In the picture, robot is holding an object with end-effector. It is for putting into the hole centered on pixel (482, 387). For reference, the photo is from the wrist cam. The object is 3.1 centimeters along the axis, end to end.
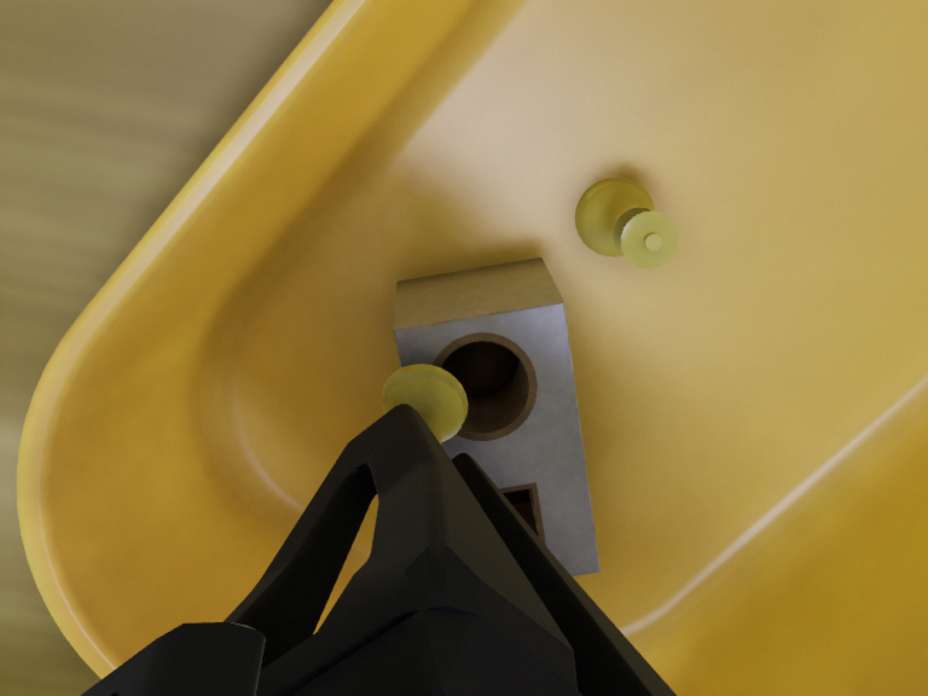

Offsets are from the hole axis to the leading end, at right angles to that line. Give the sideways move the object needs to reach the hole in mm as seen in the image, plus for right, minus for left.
+10.9 mm
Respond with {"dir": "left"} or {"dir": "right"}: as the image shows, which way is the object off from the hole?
{"dir": "left"}
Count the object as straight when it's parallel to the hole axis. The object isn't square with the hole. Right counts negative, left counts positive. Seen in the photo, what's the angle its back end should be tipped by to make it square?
-7.4°
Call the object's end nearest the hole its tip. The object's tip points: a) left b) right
b
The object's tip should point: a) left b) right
a
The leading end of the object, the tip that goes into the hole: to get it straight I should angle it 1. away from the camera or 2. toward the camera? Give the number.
1
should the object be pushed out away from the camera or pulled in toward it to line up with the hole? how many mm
pushed out away from the camera, 1.8 mm
